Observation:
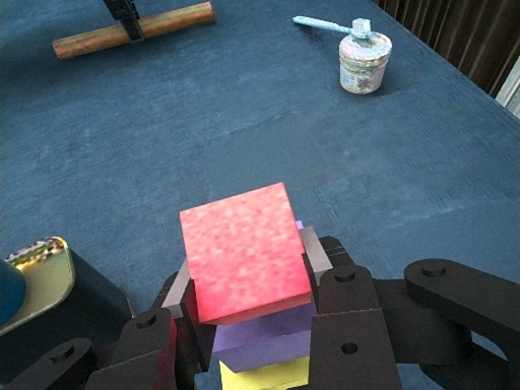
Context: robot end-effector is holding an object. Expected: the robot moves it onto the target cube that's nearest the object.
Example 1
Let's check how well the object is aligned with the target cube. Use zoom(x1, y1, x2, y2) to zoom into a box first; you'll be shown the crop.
zoom(110, 90, 410, 390)
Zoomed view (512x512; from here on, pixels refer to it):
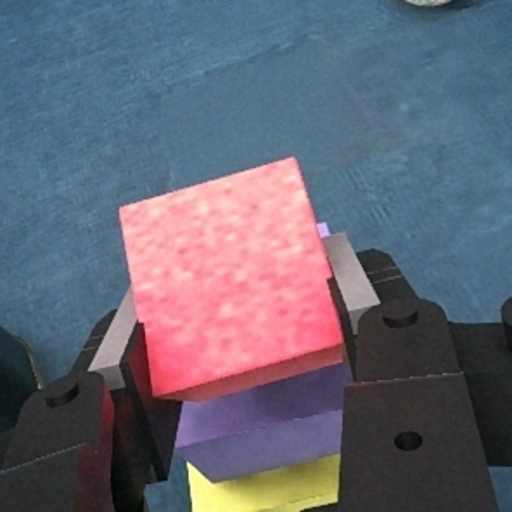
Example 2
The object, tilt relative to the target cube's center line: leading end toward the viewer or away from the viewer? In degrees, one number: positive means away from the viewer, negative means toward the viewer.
13
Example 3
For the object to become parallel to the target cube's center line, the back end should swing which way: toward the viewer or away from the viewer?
Away
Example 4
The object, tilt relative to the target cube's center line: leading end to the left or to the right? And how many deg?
Right, 4 deg
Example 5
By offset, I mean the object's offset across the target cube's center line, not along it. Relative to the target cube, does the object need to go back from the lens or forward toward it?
Back from the lens, 2 mm.
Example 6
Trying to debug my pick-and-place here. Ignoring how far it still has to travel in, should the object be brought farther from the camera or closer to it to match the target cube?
Farther
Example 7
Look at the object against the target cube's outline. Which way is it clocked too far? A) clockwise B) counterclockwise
B
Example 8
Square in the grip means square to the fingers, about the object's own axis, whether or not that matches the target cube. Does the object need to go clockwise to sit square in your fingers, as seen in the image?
Yes
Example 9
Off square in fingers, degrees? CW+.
-3°
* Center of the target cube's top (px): x=256, y=323
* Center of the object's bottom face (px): x=253, y=304
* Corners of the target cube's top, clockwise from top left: x=152, y=260, x=326, y=220, x=382, y=400, x=170, y=450
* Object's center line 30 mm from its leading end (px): x=232, y=275
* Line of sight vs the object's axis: 13 deg
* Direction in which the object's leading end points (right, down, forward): [0.13, 0.37, 0.92]
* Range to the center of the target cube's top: 15.6 cm
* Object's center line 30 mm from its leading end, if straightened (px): x=233, y=239
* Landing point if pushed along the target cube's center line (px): x=261, y=330
